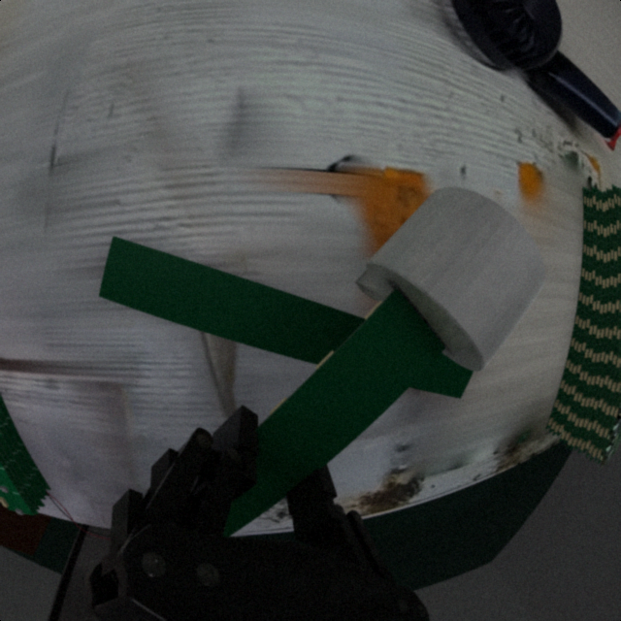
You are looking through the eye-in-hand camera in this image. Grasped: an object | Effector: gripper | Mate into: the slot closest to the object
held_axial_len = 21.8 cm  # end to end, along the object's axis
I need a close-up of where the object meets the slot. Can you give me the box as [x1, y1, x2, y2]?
[140, 190, 450, 500]
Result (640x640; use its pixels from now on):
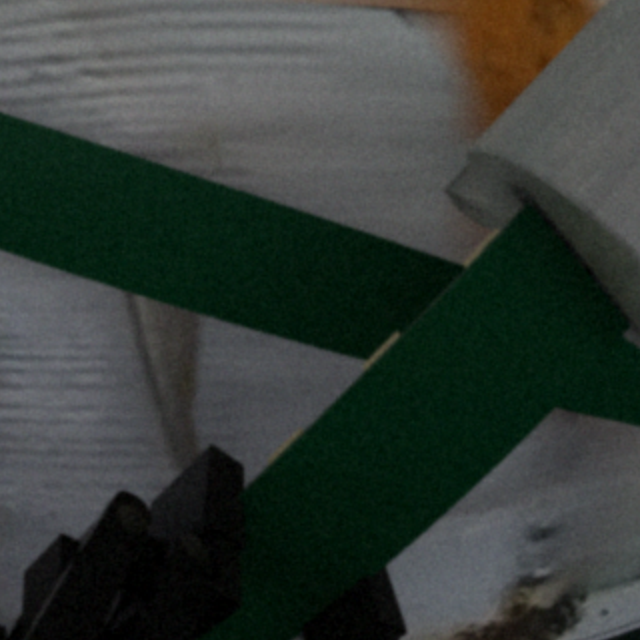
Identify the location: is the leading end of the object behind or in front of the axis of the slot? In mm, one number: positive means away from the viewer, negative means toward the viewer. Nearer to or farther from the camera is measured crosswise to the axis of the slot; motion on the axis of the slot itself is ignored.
-2.3
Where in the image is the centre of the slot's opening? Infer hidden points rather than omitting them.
(582, 266)
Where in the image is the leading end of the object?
(581, 265)
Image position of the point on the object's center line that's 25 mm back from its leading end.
(474, 378)
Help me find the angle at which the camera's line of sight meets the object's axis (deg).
79
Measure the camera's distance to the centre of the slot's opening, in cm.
10.5 cm
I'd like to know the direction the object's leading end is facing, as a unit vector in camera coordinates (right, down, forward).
[0.69, -0.72, -0.04]
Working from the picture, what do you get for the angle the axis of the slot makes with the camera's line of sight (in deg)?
78
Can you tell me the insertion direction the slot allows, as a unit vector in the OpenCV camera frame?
[0.69, -0.72, -0.03]
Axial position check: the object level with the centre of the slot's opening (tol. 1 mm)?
yes
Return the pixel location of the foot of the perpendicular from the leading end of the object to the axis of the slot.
(580, 268)
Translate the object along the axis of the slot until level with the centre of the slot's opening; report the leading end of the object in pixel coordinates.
(583, 263)
